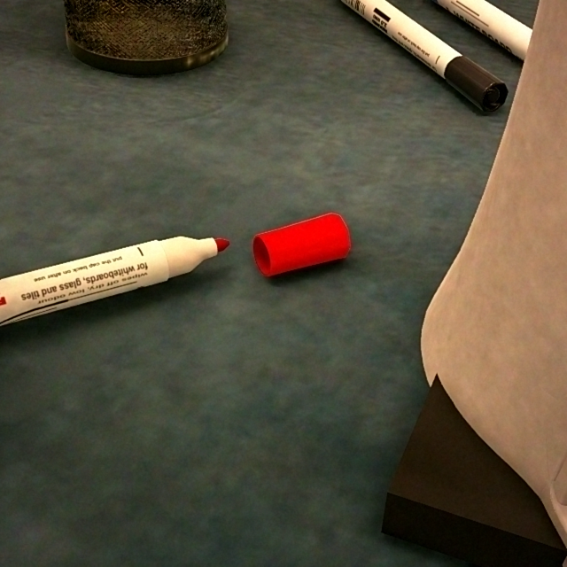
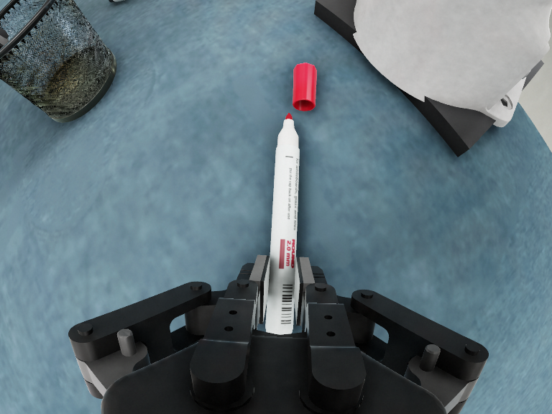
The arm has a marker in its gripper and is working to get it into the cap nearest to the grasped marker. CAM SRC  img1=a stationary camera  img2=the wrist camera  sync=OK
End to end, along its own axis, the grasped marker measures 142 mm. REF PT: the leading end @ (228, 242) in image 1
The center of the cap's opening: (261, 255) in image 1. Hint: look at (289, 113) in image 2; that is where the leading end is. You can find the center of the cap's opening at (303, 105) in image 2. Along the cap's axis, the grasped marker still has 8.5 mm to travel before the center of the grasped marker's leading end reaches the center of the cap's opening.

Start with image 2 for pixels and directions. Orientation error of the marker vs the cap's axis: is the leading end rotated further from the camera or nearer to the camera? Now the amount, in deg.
Further, 1.0°
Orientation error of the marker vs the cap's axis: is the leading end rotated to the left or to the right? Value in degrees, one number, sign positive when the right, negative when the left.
-1.4
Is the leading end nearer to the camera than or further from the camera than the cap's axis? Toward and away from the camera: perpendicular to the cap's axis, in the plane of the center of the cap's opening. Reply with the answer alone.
Nearer
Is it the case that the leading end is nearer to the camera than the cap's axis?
Yes
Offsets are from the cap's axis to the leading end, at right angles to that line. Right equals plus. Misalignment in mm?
-9.5 mm
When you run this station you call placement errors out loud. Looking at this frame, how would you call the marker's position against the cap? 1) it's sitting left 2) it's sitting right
1
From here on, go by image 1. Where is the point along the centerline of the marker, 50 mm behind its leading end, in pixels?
(95, 277)
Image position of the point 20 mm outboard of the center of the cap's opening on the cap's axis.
(210, 269)
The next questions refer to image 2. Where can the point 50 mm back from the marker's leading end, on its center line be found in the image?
(286, 186)
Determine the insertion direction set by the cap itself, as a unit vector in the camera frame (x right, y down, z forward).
[0.07, -0.98, 0.21]
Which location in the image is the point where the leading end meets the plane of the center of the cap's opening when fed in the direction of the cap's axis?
(289, 102)
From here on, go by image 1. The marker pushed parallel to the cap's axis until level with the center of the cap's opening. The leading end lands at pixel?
(250, 237)
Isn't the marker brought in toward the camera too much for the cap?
No
